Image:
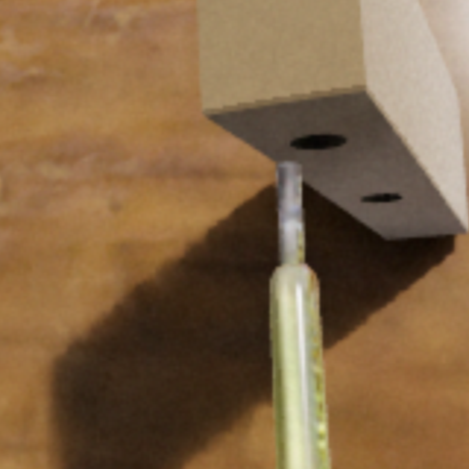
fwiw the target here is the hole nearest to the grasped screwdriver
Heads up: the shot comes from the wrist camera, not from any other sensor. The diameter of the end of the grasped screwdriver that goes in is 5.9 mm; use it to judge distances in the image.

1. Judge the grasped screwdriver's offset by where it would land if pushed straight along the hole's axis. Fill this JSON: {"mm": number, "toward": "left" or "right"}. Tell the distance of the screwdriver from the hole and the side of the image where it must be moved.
{"mm": 4.0, "toward": "right"}

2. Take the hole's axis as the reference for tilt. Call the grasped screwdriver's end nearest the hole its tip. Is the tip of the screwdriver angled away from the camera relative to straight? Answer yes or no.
yes

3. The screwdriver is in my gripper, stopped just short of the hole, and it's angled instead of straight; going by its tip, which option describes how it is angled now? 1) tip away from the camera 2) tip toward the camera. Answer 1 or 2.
1

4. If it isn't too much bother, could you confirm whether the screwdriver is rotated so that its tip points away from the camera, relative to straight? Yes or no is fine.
Yes
